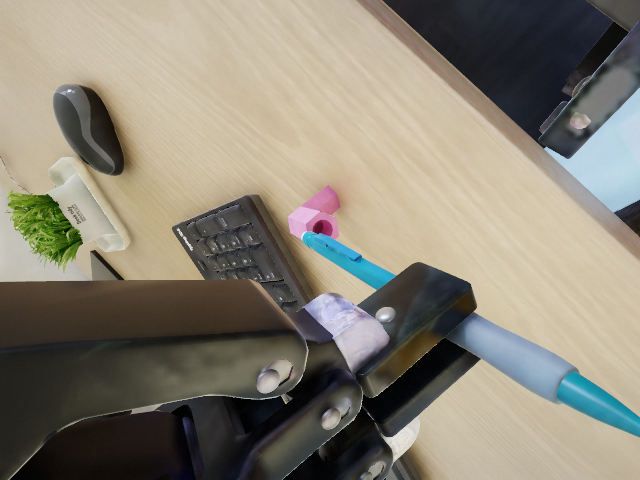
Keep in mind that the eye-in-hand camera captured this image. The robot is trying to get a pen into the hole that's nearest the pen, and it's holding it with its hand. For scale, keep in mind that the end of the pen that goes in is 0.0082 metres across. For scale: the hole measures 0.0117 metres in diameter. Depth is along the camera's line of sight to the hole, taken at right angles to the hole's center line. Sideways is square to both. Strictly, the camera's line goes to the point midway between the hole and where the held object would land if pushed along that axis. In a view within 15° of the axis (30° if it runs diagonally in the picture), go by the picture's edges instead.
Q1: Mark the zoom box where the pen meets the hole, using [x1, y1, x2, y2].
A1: [260, 180, 360, 280]
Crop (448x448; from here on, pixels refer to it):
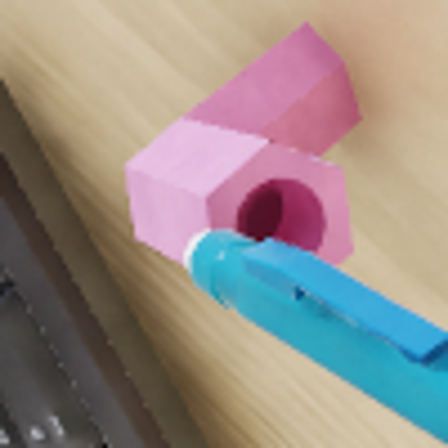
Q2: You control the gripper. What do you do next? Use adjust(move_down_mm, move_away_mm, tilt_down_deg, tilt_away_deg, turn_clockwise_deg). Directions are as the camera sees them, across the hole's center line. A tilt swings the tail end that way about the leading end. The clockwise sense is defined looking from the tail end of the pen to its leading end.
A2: adjust(-6.9, 7.6, -2, -7, 0)
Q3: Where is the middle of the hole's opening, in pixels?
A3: (281, 225)
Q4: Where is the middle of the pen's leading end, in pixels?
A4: (207, 255)
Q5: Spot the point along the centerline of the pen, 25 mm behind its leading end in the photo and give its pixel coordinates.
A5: (301, 309)
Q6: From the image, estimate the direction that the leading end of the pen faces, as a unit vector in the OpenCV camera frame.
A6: [-0.43, -0.23, 0.87]
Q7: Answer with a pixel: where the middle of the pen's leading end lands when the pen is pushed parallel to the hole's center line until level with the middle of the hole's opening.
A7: (204, 253)
